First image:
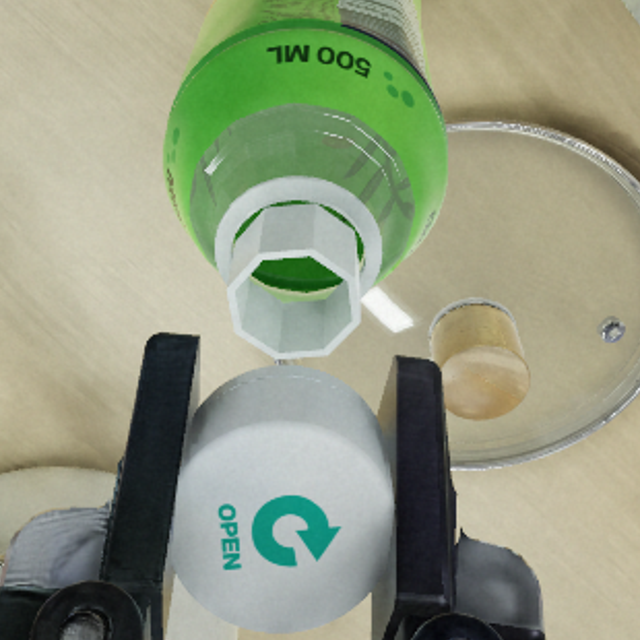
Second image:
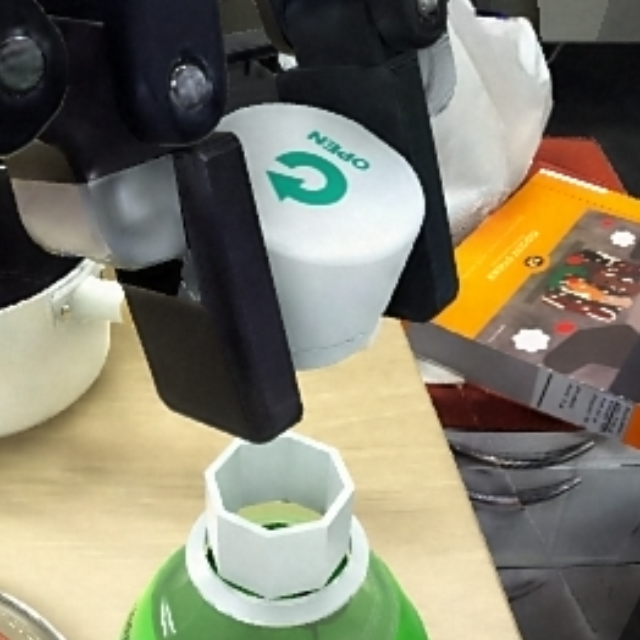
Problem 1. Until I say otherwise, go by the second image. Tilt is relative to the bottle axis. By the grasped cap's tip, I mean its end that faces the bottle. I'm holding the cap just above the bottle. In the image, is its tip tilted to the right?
No

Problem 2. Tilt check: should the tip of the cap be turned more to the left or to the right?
right

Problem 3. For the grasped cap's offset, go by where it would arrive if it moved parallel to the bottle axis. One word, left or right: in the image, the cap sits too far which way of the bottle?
left

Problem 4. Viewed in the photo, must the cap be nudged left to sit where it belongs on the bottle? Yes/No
No

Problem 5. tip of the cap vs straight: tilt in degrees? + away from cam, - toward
+12°
